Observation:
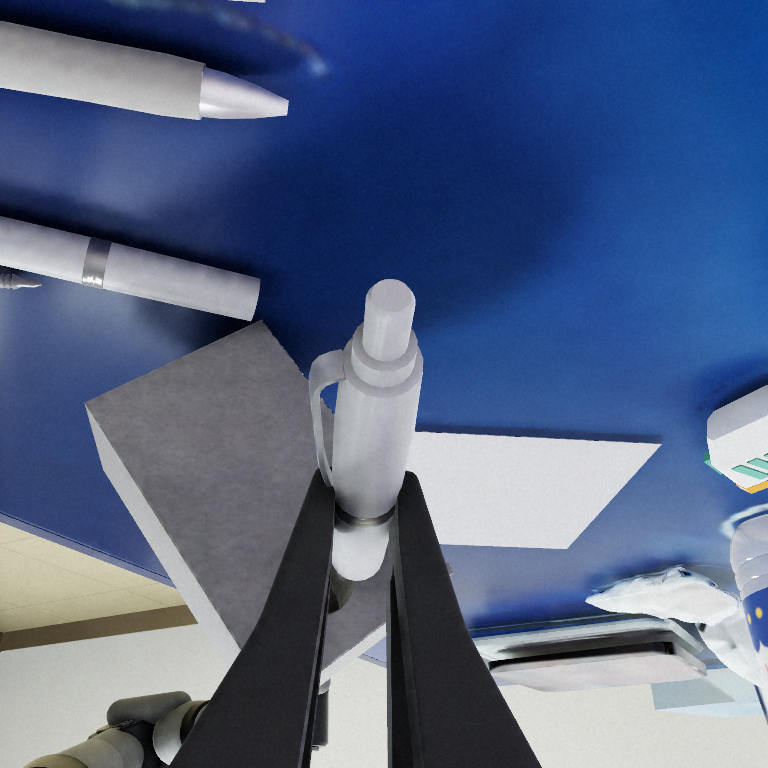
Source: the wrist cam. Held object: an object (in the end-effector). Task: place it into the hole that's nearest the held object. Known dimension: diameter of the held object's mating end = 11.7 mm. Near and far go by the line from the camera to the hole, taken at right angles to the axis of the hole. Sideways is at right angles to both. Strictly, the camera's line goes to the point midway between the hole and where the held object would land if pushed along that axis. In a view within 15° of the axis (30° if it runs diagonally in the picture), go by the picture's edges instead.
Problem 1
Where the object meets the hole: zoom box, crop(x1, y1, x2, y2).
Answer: crop(240, 420, 440, 620)
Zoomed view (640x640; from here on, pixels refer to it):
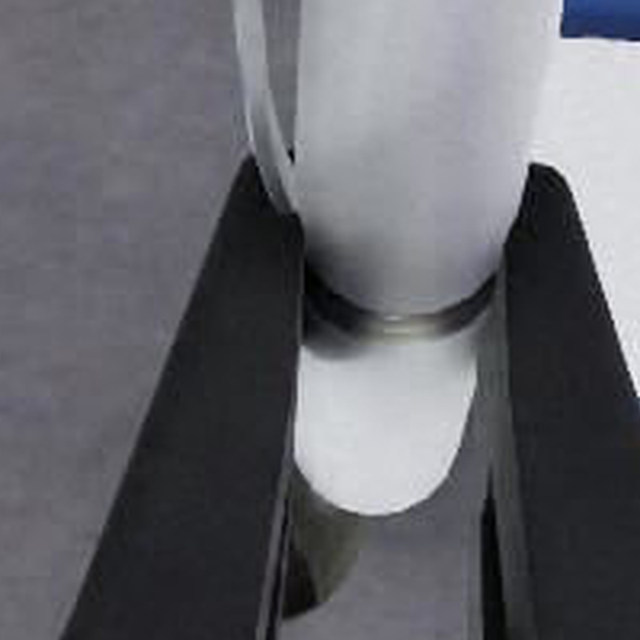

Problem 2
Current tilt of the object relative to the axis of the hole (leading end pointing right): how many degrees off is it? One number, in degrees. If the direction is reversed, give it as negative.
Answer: 6

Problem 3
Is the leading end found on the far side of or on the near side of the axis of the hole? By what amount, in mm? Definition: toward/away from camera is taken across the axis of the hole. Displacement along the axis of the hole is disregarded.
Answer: far side, 2.1 mm

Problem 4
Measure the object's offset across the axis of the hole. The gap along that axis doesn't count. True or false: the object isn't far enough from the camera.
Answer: False

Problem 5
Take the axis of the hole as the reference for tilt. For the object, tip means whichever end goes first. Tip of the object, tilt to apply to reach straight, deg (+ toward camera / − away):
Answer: 6°

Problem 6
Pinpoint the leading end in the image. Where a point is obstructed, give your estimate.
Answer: (374, 429)

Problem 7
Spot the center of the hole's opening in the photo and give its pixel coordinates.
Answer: (263, 517)

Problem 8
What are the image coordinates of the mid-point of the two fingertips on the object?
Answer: (399, 202)

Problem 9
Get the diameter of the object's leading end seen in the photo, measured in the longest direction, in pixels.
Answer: 170 px

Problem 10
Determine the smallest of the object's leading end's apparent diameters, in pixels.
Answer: 165 px

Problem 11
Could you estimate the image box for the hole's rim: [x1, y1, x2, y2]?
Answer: [158, 417, 365, 620]

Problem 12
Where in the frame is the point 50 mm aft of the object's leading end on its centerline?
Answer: (405, 148)

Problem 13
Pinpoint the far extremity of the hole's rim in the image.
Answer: (308, 426)

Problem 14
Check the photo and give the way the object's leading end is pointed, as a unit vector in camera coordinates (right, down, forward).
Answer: [-0.06, 0.47, 0.88]

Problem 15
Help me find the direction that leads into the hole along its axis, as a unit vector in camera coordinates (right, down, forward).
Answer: [-0.20, 0.51, 0.84]

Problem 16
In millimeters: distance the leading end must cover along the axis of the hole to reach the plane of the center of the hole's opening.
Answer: 20.8 mm

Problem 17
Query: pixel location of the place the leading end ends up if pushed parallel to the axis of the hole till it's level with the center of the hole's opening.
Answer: (327, 518)
